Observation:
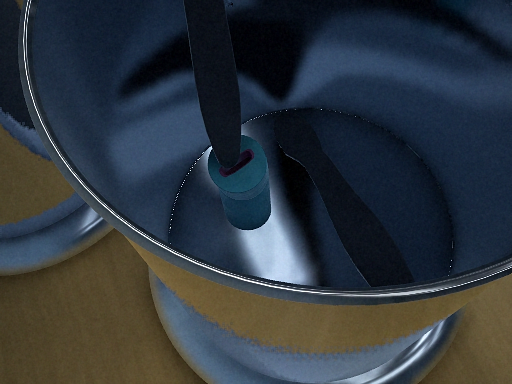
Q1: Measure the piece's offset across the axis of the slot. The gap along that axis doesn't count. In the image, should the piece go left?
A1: No
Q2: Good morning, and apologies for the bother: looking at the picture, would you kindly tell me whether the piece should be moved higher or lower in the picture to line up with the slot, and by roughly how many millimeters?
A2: Higher, by 0.7 mm
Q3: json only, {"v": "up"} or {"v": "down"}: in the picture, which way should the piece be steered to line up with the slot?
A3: {"v": "up"}
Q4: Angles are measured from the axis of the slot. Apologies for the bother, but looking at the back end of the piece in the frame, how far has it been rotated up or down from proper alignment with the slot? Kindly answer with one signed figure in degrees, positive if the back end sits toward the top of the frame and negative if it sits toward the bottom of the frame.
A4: +28°
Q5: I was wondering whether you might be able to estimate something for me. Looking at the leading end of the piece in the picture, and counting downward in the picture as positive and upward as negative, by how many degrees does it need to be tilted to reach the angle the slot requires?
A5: -28°
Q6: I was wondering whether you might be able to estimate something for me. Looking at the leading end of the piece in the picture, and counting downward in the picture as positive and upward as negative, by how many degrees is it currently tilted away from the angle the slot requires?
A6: +28°
